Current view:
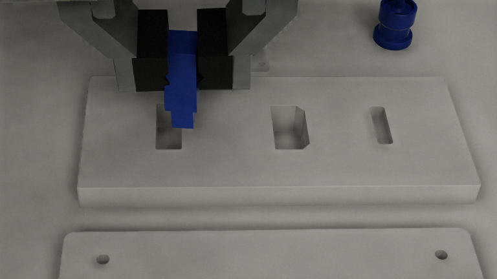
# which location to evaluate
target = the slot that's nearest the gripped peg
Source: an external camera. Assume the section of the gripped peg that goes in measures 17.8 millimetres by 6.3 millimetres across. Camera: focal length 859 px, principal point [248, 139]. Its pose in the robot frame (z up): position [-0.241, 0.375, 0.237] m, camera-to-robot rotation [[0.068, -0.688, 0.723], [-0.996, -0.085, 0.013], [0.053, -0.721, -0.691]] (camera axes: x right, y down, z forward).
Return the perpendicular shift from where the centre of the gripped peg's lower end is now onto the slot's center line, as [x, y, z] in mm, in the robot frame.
[-1.1, 5.2, 0.0]
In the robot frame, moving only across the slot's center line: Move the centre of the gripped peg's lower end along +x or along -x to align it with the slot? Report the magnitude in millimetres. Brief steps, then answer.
Move right ≈ -5.3 mm, along [0.13, -0.99, 0.00]
Move to the far side ≈ -0.4 mm, along [0.99, 0.13, 0.00]
x: -5.3 × 0.13 + -0.4 × 0.99 = -1.1 mm
So: 1.1 mm -x
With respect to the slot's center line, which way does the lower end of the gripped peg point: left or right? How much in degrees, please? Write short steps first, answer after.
Lower end at [186, 106]
20 mm back along its center line: [183, 57]
If it were straight, that would be at [186, 53]
The difference has a component of 3.3 px left
At about 3.55 px/mm, that's 3.3 / 3.55 = 0.9 mm
Its rear end leans asin(0.9 / 20) = 3° that way, so its lower end points right
So: 3° right
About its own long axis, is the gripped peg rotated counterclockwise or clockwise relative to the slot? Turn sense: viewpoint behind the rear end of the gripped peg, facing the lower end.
clockwise
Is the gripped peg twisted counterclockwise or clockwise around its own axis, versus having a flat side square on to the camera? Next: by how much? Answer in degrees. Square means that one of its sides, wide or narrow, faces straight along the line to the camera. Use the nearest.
9° clockwise
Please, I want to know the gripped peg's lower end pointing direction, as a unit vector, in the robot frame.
[0.10, -0.03, -0.99]
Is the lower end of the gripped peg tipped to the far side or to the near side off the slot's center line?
far side
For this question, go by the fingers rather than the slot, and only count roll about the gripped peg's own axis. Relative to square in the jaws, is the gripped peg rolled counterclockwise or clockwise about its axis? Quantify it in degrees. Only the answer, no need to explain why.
7° clockwise
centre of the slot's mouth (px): [168, 125]
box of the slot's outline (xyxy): [155, 103, 181, 149]
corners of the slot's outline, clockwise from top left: [156, 103], [181, 103], [181, 149], [155, 149]
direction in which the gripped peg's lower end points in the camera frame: [-0.01, 0.65, 0.76]
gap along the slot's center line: 7.5 mm
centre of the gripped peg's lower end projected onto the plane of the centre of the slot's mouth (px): [186, 124]
